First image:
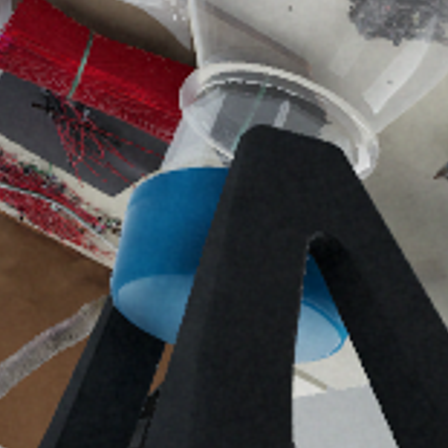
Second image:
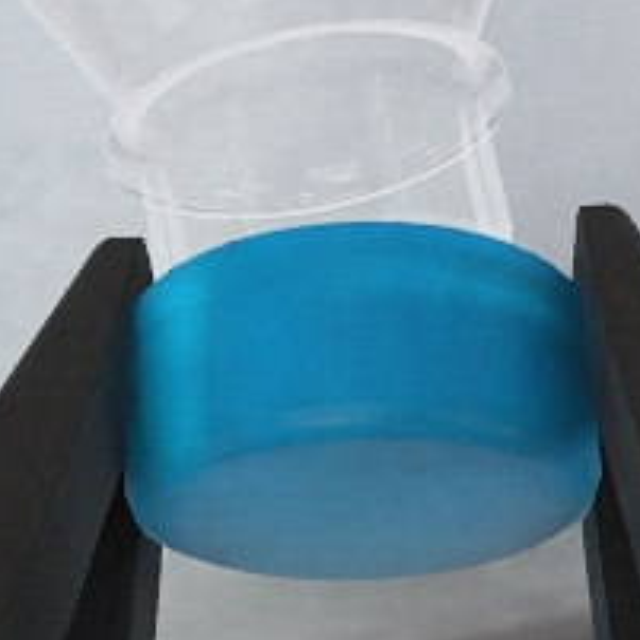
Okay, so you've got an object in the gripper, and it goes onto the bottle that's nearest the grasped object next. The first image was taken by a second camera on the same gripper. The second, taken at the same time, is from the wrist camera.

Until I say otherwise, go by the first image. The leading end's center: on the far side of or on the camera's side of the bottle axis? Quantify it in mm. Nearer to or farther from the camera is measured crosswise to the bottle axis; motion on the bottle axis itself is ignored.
0.6 mm to the far side

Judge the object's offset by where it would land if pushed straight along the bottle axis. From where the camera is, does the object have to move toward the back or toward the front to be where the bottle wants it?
front

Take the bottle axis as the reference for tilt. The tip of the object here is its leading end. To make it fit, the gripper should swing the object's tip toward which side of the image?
Right

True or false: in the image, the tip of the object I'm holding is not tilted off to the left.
False

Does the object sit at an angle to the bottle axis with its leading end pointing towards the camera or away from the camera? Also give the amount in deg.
5 degrees away

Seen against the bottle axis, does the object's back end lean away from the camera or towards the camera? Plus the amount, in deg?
5 degrees towards
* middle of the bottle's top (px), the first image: (248, 203)
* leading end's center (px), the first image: (239, 224)
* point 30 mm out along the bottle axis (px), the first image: (172, 413)
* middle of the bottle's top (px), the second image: (341, 286)
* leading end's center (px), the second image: (358, 325)
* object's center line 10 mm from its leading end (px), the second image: (362, 457)
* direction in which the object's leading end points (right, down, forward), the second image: [-0.03, -0.85, 0.52]
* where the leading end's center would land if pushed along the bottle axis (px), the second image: (349, 284)
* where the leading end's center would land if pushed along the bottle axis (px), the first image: (247, 204)
